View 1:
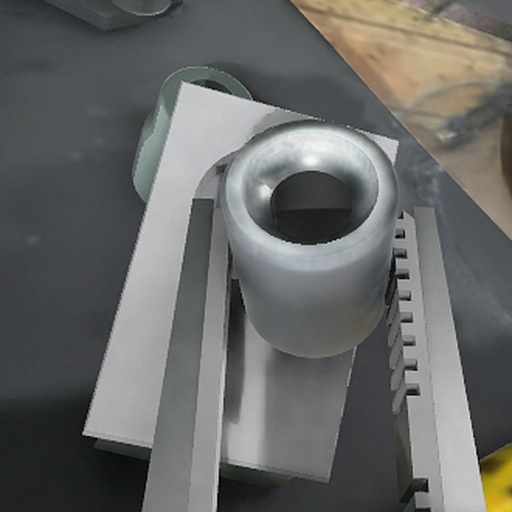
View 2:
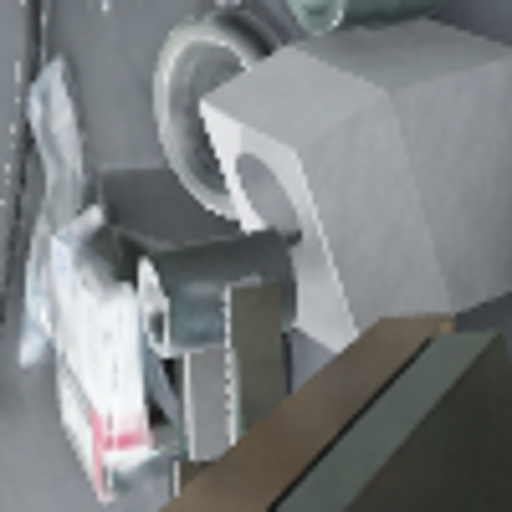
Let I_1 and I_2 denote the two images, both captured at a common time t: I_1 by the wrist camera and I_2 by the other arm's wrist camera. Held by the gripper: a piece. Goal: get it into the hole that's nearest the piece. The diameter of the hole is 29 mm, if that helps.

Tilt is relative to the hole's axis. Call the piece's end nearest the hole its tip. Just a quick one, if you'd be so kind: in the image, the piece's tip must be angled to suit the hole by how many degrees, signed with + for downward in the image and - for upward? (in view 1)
-20°

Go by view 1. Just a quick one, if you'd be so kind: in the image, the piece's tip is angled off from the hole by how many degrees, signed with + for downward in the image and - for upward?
+20°

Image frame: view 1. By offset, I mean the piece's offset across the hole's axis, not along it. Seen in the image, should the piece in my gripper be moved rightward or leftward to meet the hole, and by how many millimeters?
Leftward, 9.2 mm

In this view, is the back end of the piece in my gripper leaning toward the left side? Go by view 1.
Yes

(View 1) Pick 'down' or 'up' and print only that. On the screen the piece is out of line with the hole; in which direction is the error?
down
